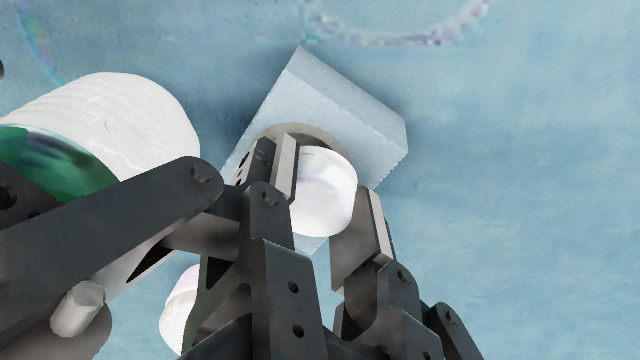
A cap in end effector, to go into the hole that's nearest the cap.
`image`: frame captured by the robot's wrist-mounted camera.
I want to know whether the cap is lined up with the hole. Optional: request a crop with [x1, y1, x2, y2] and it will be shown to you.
[210, 80, 440, 310]
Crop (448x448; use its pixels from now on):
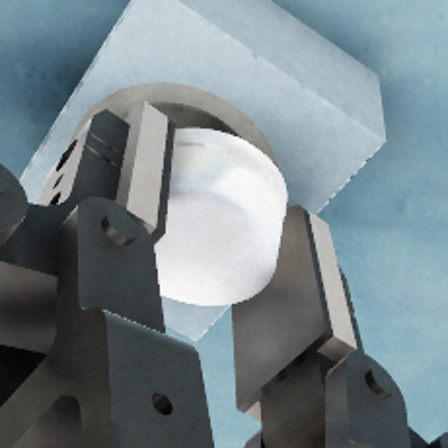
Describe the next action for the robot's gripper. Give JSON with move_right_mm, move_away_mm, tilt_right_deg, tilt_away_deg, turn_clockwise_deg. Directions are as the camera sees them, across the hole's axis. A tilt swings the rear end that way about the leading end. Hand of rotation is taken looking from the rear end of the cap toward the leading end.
{"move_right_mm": -7.3, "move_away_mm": 4.8, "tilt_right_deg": 1, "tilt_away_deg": -12, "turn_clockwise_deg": 0}
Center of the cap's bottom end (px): [210, 183]
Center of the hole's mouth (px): [173, 180]
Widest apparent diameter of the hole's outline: 176 px
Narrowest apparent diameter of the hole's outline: 143 px
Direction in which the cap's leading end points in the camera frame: [0.18, -0.71, 0.69]
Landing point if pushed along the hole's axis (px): [213, 170]
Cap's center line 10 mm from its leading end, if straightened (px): [203, 212]
